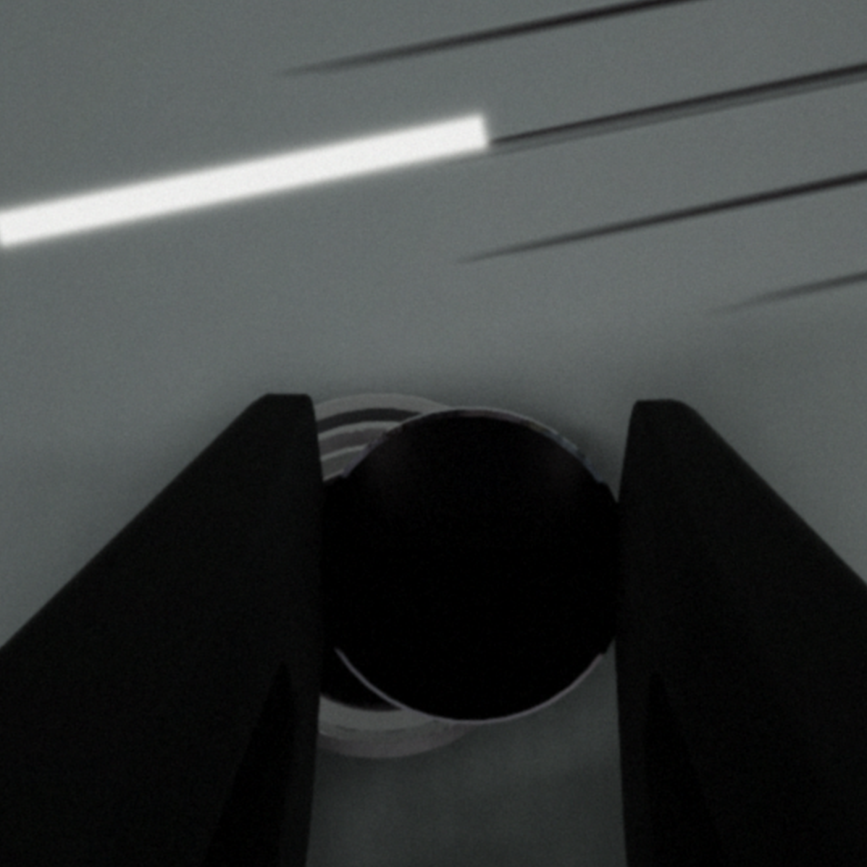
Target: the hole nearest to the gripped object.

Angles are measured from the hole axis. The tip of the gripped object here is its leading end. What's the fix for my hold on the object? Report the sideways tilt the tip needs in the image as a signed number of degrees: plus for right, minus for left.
-6°
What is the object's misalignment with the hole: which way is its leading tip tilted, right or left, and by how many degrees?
Right, 6 degrees
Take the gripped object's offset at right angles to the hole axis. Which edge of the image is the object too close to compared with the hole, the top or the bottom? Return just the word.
top
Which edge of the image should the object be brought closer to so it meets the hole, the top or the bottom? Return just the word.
bottom
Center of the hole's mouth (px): (382, 595)
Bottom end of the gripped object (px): (470, 558)
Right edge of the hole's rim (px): (530, 592)
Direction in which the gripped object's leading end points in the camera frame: [0.03, -0.08, 1.00]
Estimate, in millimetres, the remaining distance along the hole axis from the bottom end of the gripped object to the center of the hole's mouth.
Can't tell exactly from nearly end-on: roughly 9 to 20 mm. A look from the side would settle it.
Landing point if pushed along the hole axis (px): (454, 524)
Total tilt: 6°
